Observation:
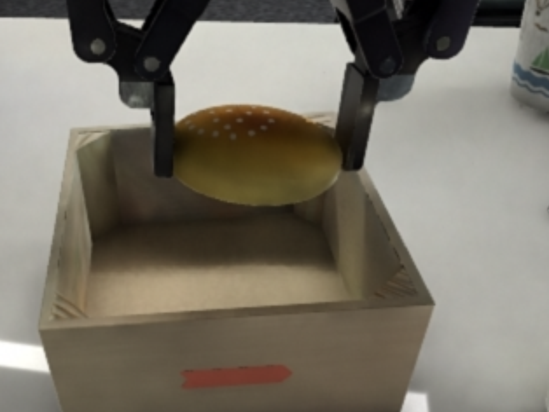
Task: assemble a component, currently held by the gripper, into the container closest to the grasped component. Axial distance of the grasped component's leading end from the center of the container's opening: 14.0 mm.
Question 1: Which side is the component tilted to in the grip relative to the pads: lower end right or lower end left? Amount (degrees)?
0°
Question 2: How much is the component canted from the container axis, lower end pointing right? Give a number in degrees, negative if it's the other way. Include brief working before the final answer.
Lower end at [251, 163]
10 mm back along its center line: [253, 140]
If it were straight, that would be at [252, 141]
The difference has a component of 1.8 px right
At about 2.58 px/mm, that's 1.8 / 2.58 = 0.7 mm
Its back end leans asin(0.7 / 10) = 4° that way, so its lower end points left
So: -4
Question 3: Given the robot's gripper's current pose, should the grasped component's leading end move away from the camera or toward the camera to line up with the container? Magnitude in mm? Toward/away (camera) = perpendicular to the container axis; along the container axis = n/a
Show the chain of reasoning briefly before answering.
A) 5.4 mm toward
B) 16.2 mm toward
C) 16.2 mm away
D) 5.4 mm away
Lower end at [251, 163], container at [215, 199]
Gap along the axis ≈ 14.0 mm
Pushed straight in, it lands at [250, 191]
Its miss has a component of 7.7 px away from the camera
Scale that way ≈ 1.43 px/mm
Offset = 7.7 / 1.43 = 5.4 mm
So: A
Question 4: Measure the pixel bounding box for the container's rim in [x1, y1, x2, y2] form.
[49, 115, 417, 321]
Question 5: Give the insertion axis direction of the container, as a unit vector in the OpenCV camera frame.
[0.05, 0.76, 0.65]
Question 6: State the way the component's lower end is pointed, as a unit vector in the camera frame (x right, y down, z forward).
[-0.03, 0.82, 0.58]
